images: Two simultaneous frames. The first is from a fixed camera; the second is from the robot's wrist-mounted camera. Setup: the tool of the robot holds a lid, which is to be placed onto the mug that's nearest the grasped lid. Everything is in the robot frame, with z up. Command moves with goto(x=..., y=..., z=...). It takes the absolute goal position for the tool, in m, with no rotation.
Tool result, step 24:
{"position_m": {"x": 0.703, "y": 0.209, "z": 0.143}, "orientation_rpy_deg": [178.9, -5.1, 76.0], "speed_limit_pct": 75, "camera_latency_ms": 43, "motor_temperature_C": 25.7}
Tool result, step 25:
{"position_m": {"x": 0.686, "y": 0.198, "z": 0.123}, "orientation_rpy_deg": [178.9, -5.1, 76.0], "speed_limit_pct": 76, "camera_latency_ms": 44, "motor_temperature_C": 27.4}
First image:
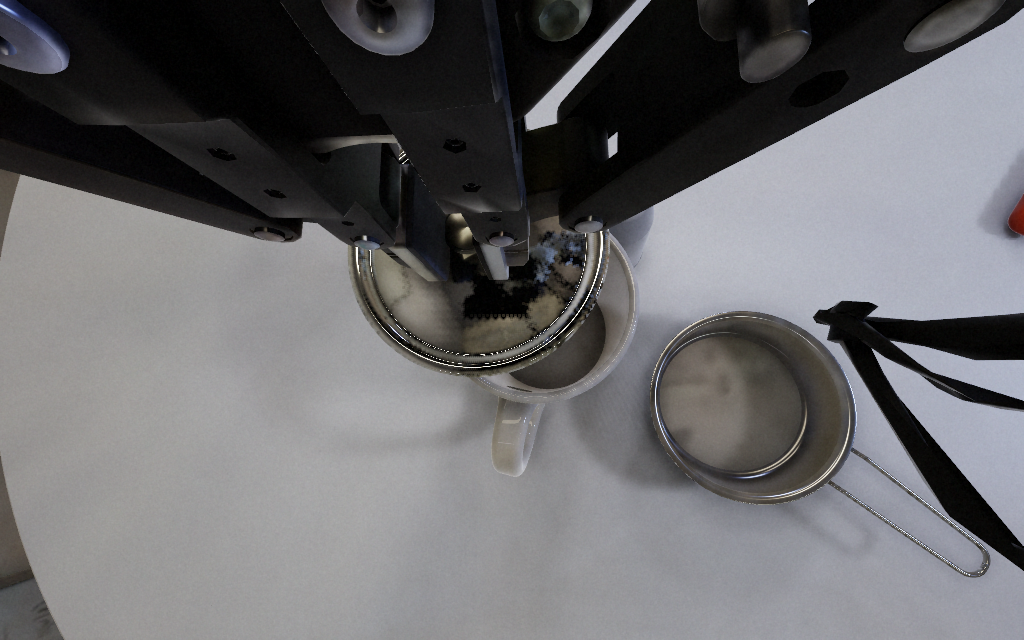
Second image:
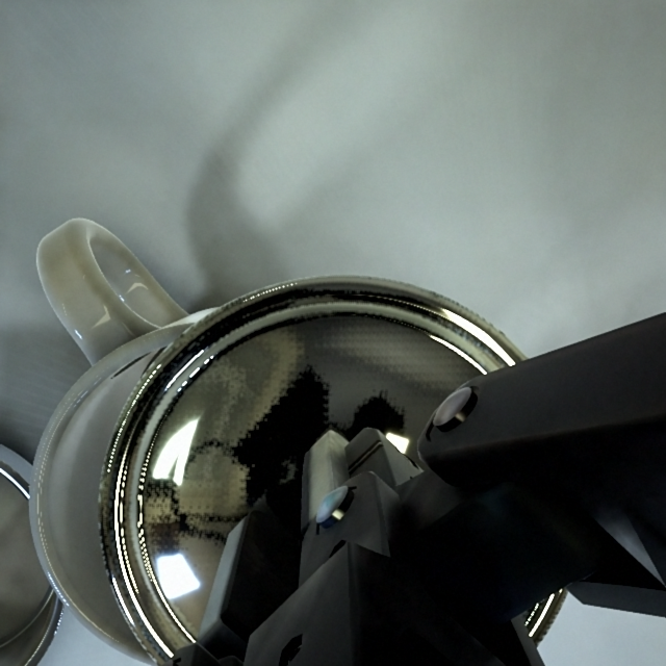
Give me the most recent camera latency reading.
44 ms
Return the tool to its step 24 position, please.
goto(x=0.703, y=0.209, z=0.143)
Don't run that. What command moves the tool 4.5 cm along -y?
goto(x=0.686, y=0.153, z=0.123)
